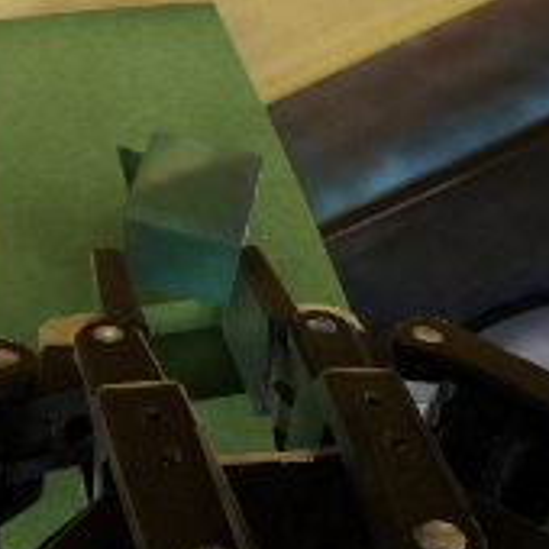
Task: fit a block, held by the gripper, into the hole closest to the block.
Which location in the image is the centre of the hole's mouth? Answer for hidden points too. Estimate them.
(196,348)

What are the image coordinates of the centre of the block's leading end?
(187,251)

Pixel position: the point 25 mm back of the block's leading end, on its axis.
(195,184)

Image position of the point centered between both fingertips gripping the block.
(172,286)

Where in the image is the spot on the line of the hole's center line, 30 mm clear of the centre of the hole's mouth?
(212,276)

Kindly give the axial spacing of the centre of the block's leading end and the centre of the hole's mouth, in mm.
16 mm

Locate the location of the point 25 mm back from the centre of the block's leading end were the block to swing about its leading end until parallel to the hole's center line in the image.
(199,180)

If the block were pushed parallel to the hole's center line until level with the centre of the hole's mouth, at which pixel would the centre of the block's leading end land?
(180,290)

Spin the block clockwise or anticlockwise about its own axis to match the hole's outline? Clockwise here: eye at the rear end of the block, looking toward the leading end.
Anticlockwise

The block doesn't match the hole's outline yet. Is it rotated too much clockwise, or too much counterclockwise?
It's rotated too much clockwise.

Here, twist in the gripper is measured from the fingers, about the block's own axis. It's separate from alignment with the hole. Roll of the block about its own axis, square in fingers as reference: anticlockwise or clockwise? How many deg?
Clockwise, 21.6°

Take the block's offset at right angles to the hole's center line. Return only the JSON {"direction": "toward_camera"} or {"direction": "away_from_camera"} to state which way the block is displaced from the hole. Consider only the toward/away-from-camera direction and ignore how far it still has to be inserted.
{"direction": "away_from_camera"}

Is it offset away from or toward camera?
Away

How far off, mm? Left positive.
7 mm

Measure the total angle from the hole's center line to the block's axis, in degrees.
3.1°
